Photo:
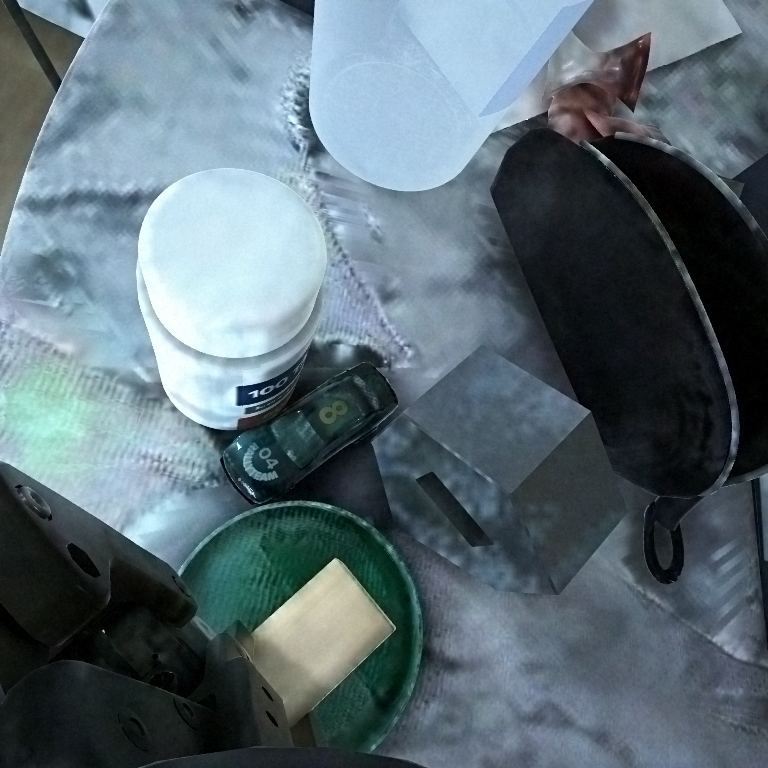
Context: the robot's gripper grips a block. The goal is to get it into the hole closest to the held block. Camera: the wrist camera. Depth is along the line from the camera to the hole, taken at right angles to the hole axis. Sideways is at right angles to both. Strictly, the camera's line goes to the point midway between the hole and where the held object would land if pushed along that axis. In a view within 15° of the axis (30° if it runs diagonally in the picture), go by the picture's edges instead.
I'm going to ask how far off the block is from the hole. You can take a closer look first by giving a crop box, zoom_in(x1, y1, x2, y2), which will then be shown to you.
zoom_in(180, 398, 550, 768)
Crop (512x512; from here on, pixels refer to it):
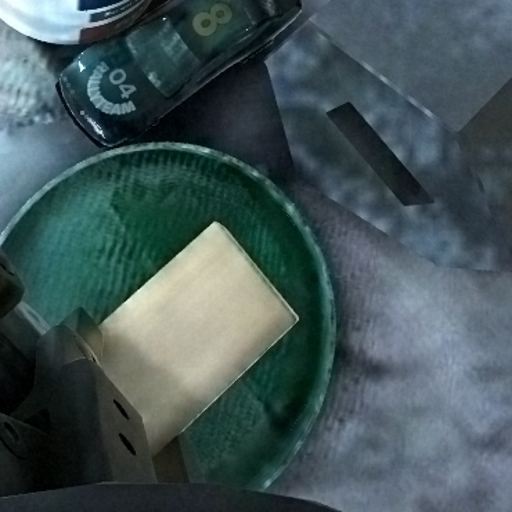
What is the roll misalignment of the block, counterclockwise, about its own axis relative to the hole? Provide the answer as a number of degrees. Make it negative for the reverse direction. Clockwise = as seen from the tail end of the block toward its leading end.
15
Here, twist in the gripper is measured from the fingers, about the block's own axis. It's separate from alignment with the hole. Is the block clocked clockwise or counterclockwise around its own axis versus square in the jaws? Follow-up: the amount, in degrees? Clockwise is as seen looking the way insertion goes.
counterclockwise, 19°
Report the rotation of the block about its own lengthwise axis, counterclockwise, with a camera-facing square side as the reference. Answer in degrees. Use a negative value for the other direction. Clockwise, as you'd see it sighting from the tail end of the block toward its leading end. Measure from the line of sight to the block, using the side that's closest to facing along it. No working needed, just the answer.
5
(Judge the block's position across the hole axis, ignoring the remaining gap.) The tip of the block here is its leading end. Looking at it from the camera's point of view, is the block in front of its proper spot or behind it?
behind
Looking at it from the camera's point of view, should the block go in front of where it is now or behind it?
front
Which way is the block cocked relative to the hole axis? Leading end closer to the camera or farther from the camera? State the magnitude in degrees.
closer, 11°
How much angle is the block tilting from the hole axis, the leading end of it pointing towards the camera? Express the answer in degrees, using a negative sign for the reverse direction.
11
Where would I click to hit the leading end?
(258,270)
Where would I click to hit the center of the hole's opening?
(377,155)
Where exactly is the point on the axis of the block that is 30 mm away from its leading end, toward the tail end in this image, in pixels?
(146,374)
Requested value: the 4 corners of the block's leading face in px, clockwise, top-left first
(215,219), (224,226), (300,318), (297,320)
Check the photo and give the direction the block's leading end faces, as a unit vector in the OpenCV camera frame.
[0.75, -0.63, 0.20]
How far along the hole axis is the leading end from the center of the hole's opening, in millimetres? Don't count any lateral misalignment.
32.9 mm
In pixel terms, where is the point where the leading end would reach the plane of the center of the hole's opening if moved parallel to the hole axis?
(365,165)
